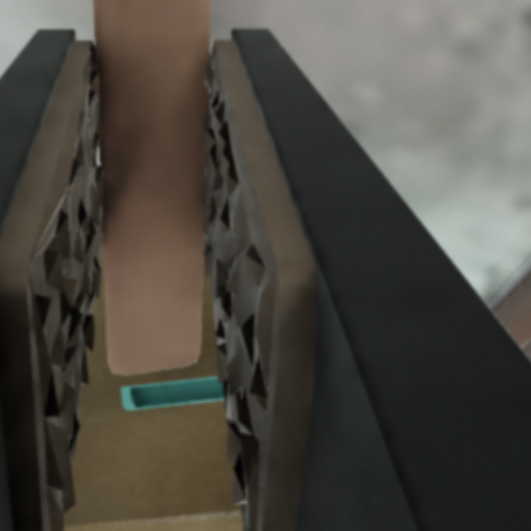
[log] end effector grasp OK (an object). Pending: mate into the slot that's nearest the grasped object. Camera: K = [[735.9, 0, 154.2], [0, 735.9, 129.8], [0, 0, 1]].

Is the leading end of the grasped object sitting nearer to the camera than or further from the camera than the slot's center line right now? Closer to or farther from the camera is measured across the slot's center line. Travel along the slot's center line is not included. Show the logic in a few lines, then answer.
Leading end at (155, 370), slot at (180, 392)
Gap along the axis ≈ 10.3 mm
Pushed straight in, it lands at (169, 422)
Its miss has a component of 26.2 px nearer to the camera
Scale that way ≈ 5.8 px/mm
Offset = 26.2 / 5.8 = 4.5 mm
So: Nearer
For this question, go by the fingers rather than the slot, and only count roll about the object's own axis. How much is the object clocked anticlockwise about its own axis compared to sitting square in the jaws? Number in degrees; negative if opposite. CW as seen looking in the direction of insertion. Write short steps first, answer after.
Across its leading end, its midline runs from (110, 377) to (199, 364)
Square in the fingers, that would run from (110, 371) to (200, 370)
So it's rolled about 11° anticlockwise
So: 11
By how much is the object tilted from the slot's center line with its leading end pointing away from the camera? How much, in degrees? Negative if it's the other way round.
-3
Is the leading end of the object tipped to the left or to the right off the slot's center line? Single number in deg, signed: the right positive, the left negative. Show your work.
Leading end at (155, 370)
30 mm back along its center line: (154, 168)
If it were straight, that would be at (105, 183)
The difference has a component of 51.5 px to the right
At about 8.93 px/mm, that's 51.5 / 8.93 = 5.8 mm
Its tail end leans asin(5.8 / 30) = 11° that way, so its leading end points to the left
So: -11
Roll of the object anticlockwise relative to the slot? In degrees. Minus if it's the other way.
13
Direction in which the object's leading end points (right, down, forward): [0.00, 0.91, 0.42]
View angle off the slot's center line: 41 degrees
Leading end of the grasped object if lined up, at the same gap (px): (167, 341)
